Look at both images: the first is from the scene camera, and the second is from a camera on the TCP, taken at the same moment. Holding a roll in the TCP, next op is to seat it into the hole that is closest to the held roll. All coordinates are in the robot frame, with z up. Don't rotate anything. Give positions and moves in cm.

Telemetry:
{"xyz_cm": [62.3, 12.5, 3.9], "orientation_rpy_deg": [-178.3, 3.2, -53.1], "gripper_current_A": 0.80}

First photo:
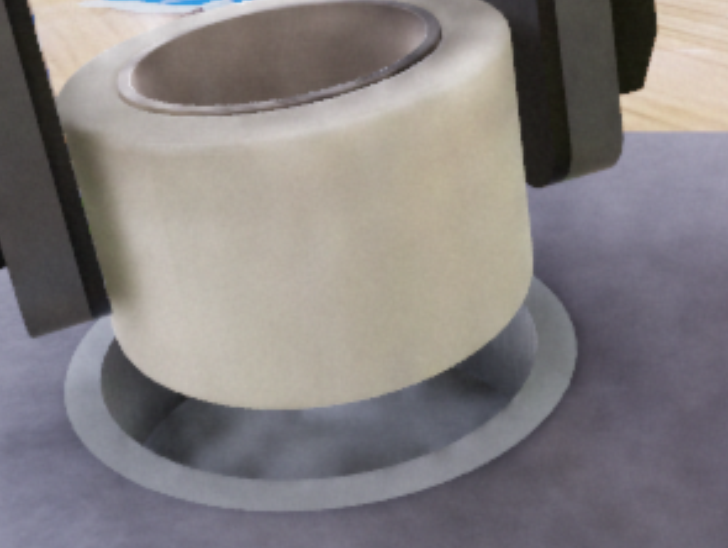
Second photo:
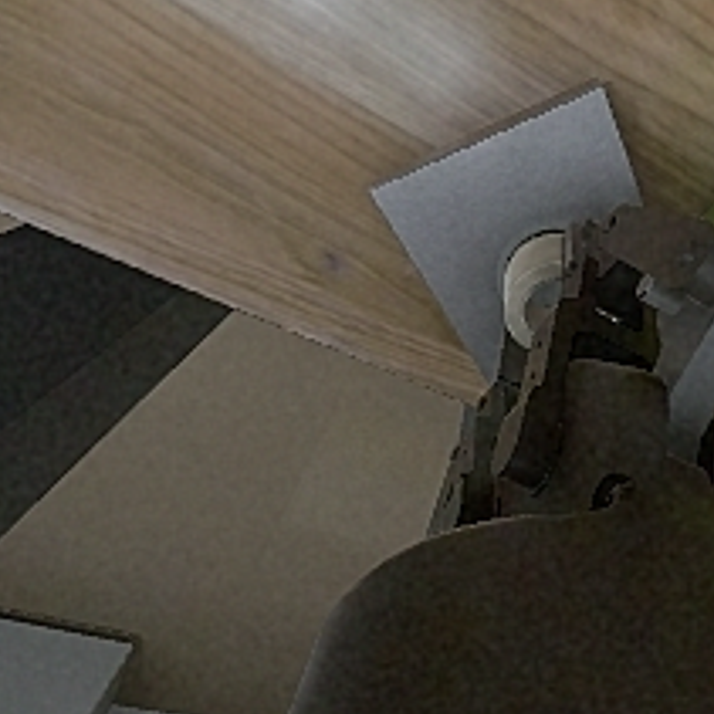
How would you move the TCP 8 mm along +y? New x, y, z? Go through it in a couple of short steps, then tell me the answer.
Now at [62.3, 12.5, 3.9]
Move by [0.0, 0.8, 0.0]
x: 62.3 + 0.0 = 62.3
y: 12.5 + 0.8 = 13.3
z: 3.9 + 0.0 = 3.9
Answer: [62.3, 13.3, 3.9]
